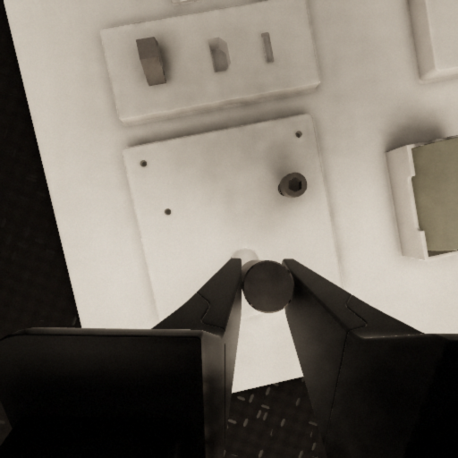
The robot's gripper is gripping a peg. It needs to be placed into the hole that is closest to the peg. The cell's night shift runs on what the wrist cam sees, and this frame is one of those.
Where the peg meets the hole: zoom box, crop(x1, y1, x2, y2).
crop(200, 200, 330, 330)
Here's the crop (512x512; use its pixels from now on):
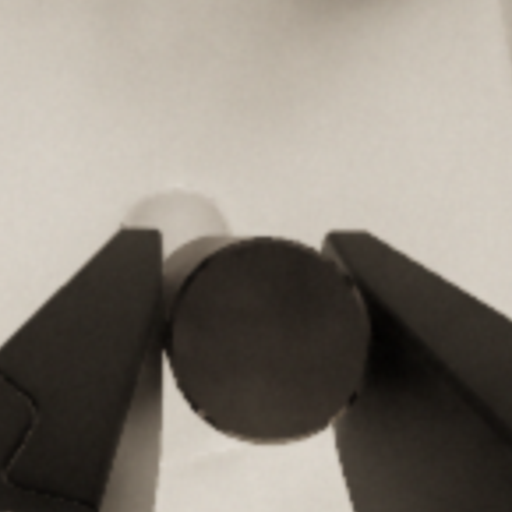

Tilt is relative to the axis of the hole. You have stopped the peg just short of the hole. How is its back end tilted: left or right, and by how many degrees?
Left, 4°

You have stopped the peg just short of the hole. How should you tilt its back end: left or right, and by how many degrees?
Right, 4°

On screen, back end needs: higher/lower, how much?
Lower, 9°

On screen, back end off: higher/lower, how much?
Higher, 9°

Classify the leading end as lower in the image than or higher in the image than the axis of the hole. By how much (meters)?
Lower, 0.002 m

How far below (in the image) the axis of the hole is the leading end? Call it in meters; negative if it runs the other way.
0.002

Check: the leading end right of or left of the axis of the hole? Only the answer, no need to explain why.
Right
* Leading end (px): [217, 301]
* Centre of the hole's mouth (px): [175, 243]
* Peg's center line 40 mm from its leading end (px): [256, 330]
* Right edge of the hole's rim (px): [233, 243]
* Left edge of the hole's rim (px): [117, 244]
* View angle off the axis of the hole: 12 degrees
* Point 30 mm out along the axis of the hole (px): [203, 285]
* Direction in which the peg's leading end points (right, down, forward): [0.01, 0.10, 0.99]

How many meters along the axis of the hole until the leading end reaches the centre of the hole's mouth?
Hard to tell when looking along the axis: roughly 0.015 to 0.033 m. A look from the side would help.
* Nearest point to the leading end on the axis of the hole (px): [203, 285]
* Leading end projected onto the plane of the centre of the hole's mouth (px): [187, 257]
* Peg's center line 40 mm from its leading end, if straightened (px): [287, 403]
